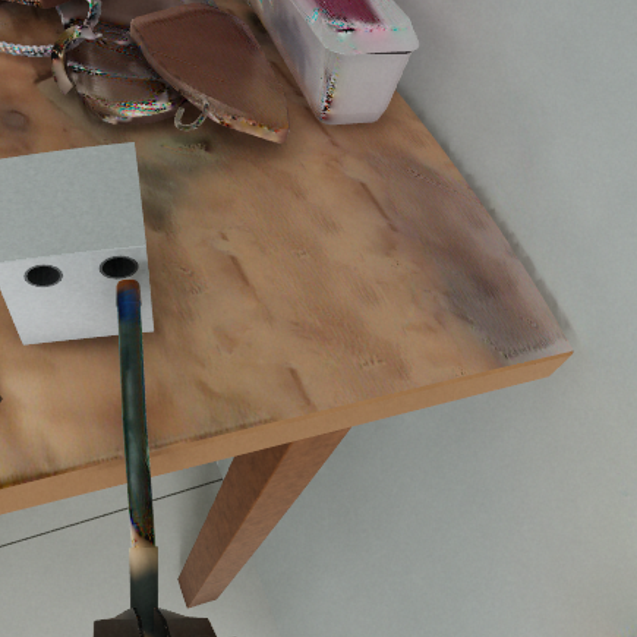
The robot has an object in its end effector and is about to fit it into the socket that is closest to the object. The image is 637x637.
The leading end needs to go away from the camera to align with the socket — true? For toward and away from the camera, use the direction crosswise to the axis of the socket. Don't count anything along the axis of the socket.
yes

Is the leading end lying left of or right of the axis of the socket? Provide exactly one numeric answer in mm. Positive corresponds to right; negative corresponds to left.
3

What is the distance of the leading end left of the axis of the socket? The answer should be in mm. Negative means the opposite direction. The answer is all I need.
-3

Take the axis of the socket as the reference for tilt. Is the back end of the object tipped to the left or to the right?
left

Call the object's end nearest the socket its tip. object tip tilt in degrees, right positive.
2

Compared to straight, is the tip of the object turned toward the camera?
Yes

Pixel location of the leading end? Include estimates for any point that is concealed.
(127, 281)

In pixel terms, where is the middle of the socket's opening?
(118, 267)

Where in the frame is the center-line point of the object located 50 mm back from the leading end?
(134, 422)

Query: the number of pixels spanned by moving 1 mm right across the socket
2.8

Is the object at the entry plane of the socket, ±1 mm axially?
no

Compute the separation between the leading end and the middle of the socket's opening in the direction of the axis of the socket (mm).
8 mm

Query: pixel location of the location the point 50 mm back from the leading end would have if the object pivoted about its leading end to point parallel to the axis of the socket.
(138, 410)

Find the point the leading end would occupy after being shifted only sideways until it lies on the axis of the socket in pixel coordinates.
(120, 284)

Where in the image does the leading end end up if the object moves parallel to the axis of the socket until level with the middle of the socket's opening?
(126, 264)
